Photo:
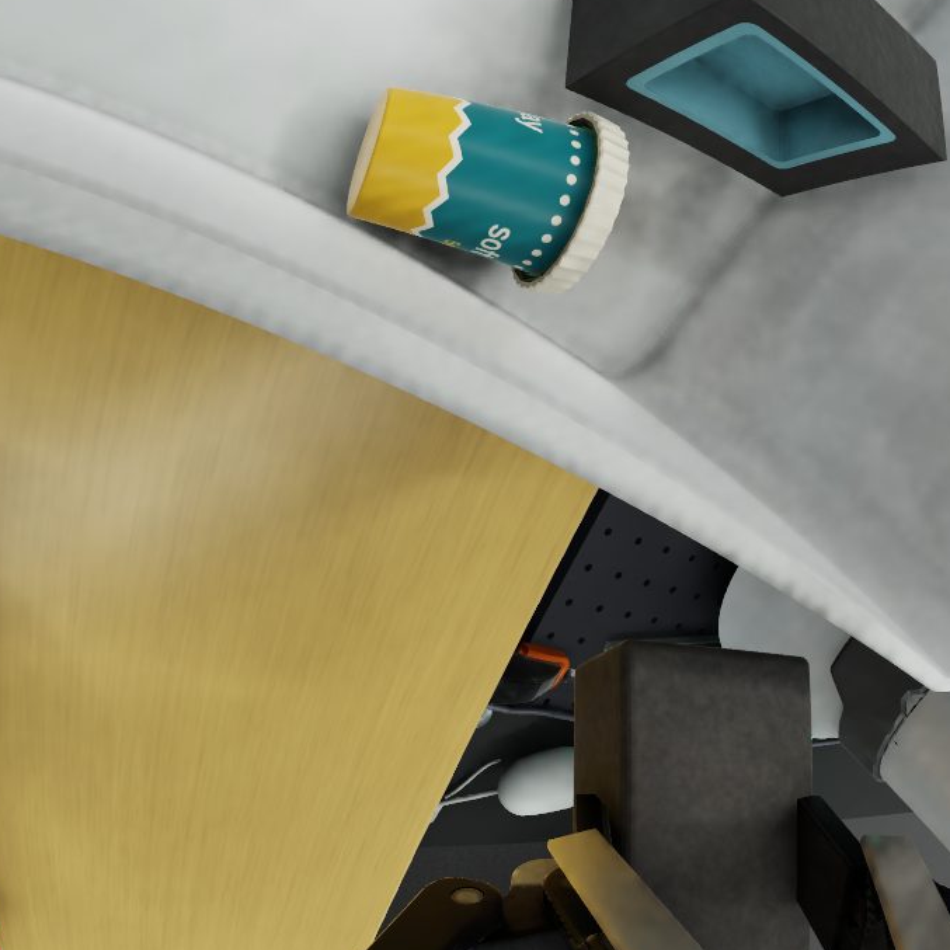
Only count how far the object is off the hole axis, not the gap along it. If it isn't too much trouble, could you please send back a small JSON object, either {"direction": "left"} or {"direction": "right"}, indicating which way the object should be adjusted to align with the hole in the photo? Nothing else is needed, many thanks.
{"direction": "right"}
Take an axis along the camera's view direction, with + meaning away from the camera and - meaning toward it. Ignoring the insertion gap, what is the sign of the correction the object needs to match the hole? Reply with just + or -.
-
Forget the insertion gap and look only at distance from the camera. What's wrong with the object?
Too far from the camera.
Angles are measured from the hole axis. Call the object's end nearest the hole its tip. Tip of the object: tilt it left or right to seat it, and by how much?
Right by 8°
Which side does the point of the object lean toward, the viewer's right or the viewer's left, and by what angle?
The viewer's left, 8°
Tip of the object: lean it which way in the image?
Right
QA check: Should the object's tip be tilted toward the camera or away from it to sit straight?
The tip should be tilted 21° toward the camera.
